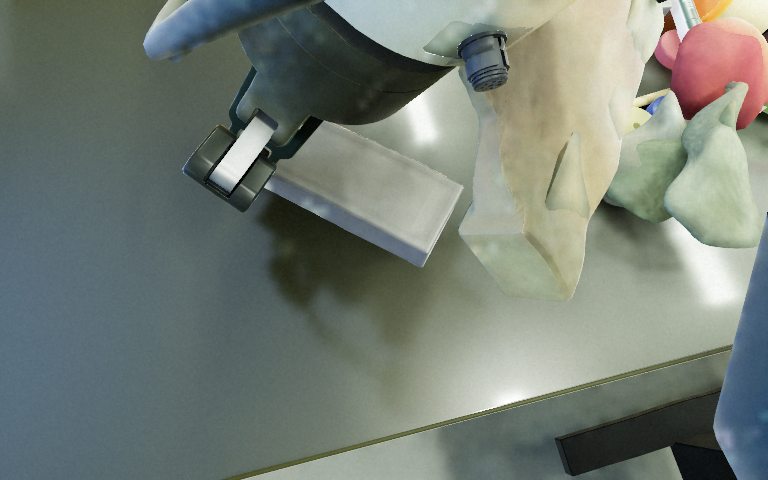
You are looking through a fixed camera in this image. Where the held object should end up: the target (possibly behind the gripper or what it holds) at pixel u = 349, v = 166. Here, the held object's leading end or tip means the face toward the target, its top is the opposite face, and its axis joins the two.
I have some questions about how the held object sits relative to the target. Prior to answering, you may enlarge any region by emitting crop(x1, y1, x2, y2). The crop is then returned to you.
crop(190, 0, 600, 410)
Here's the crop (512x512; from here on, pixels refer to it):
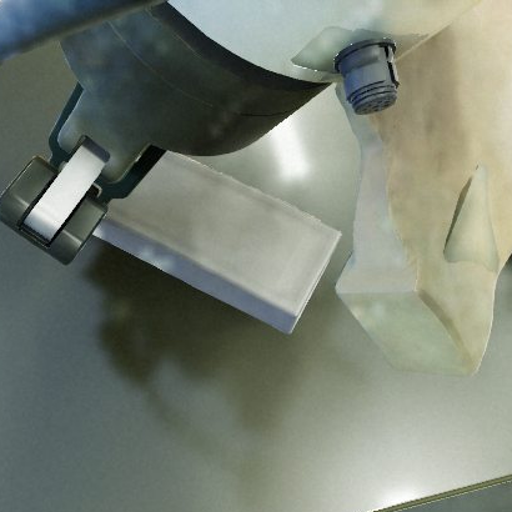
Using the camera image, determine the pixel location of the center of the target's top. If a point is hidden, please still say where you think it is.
(199, 208)
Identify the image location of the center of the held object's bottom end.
(194, 237)
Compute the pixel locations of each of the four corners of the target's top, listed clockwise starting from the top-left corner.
(121, 124), (323, 218), (285, 298), (72, 196)
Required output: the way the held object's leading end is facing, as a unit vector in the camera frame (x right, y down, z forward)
[-0.05, 0.37, 0.93]
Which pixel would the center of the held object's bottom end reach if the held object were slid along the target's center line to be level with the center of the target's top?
(194, 246)
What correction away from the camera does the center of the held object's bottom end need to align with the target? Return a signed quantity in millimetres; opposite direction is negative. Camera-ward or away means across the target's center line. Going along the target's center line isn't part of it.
22
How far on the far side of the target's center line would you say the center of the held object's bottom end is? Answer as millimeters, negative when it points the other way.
-22
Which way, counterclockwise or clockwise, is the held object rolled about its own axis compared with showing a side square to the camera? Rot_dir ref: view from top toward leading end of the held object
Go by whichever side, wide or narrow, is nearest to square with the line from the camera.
Clockwise
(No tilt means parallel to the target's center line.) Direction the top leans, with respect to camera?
Away from the camera.
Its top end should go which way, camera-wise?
Toward the camera.
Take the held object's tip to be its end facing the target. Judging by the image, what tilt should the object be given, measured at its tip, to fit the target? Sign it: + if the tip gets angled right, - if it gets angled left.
-2°
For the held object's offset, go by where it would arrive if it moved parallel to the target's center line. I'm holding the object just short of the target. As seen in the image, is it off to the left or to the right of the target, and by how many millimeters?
To the left, 2 mm
